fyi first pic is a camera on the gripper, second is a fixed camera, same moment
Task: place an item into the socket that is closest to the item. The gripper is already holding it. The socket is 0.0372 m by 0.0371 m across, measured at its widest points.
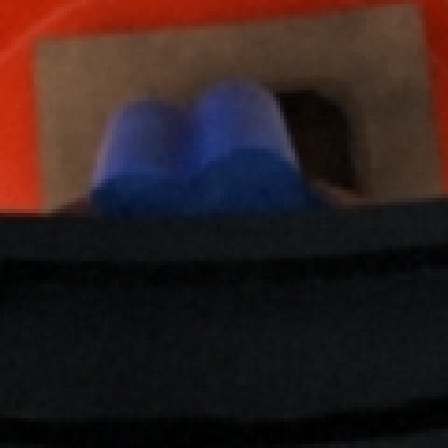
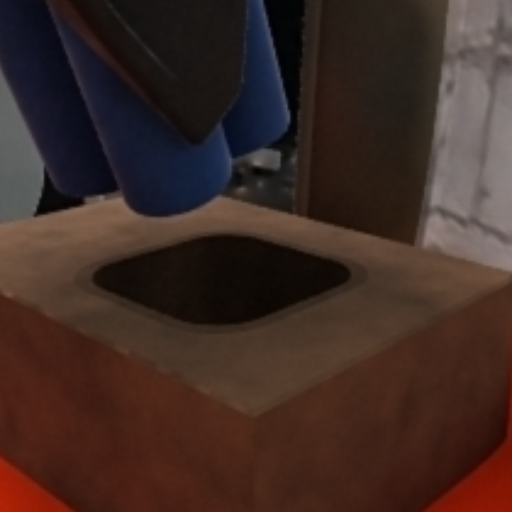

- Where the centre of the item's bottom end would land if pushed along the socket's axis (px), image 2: (176, 251)

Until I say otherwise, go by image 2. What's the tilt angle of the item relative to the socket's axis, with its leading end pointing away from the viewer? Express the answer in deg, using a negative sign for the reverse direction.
18

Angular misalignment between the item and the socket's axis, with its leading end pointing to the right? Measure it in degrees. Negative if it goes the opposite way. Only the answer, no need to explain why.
14

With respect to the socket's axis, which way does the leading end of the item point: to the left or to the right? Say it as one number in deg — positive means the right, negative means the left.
14
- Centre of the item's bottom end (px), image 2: (172, 148)
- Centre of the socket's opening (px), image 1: (277, 170)
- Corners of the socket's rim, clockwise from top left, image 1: (189, 100), (348, 83), (367, 238), (203, 255)
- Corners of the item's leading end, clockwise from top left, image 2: (33, 187), (162, 89), (309, 110), (185, 227)

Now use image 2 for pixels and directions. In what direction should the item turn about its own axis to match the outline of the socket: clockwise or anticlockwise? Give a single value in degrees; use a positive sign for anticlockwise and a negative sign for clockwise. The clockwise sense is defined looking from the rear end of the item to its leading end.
-7

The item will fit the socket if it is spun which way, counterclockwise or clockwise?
clockwise
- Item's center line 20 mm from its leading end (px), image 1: (204, 209)
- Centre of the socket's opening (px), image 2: (222, 273)
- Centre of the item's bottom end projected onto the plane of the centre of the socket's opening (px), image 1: (211, 168)
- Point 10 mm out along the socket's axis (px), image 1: (276, 171)

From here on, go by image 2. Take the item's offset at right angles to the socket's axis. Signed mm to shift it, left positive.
-8.1 mm

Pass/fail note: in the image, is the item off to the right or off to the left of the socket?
Off to the left
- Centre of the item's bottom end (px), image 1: (203, 169)
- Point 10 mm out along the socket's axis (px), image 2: (221, 218)

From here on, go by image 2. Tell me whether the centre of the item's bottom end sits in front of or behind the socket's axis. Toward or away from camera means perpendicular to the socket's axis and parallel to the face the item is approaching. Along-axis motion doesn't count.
Behind

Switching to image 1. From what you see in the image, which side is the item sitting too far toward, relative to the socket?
The left

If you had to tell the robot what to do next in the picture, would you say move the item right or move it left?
I'd say move it right.

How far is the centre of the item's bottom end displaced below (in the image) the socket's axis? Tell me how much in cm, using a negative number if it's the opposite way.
-0.07

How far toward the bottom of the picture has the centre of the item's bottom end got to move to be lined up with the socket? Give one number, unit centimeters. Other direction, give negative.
0.07
